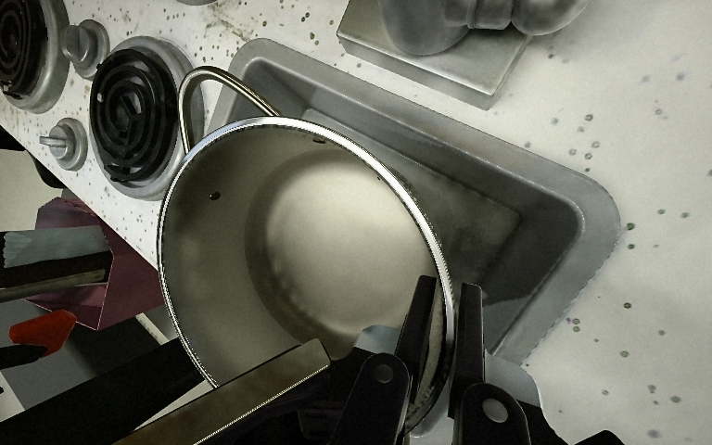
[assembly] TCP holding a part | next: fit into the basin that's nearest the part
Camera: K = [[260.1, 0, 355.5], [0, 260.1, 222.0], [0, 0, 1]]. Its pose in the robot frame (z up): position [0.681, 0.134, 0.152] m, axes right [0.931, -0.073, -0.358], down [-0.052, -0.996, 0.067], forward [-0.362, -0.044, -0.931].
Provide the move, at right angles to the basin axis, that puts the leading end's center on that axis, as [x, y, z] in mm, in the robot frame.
[-13.4, 9.5, 0.0]
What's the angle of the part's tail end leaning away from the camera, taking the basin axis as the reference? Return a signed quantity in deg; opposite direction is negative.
+4
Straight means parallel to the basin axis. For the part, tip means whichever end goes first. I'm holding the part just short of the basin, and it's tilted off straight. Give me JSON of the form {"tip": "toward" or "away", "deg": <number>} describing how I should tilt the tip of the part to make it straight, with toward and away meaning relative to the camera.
{"tip": "away", "deg": 4}
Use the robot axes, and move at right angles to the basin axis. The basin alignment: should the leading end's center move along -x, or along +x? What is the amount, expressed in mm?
-x, 13.4 mm
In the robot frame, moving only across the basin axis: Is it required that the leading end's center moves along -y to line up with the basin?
No
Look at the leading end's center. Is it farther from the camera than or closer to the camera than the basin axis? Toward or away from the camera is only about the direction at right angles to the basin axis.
Closer
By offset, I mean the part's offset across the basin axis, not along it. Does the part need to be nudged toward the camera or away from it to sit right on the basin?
Away from it
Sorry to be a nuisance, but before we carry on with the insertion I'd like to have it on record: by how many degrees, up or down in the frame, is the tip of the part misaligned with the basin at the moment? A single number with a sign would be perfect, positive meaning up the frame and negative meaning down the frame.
+6°
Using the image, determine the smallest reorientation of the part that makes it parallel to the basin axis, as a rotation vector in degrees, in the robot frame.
[-7, 2, 0]
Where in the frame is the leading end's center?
(340, 252)
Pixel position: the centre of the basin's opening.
(328, 234)
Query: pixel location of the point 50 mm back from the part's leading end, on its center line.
(288, 286)
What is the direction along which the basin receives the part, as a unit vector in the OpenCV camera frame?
[0.36, -0.07, 0.93]
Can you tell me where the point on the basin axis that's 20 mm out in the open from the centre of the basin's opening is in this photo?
(312, 238)
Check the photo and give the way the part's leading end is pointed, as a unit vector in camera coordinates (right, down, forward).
[0.38, -0.18, 0.91]
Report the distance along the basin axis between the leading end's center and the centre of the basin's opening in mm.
11.5 mm
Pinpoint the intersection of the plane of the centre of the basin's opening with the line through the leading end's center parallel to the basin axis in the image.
(348, 249)
